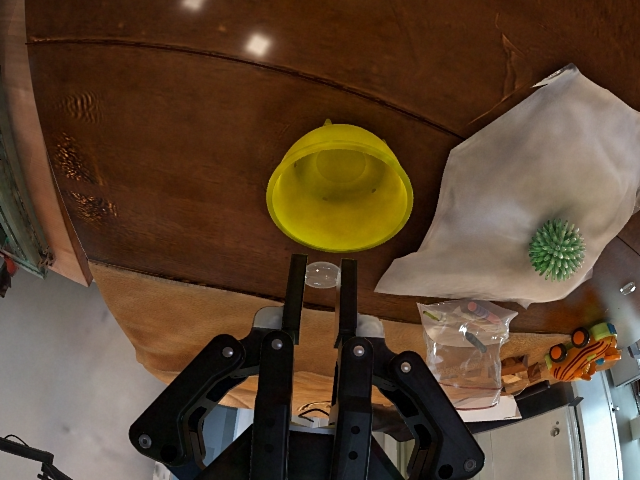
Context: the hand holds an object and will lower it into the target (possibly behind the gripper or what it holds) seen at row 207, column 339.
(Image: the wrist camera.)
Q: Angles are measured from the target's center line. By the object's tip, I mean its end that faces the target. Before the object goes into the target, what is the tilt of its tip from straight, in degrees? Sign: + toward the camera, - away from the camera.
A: +8°

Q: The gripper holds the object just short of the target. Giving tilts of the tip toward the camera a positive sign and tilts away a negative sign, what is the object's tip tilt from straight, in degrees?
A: +8°

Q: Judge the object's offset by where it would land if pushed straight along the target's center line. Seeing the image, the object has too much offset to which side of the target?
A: The left

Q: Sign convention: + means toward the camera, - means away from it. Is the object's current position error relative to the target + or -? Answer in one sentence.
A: The error is -.

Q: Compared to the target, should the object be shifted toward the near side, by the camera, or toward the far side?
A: Toward the near side, 34.2 mm.
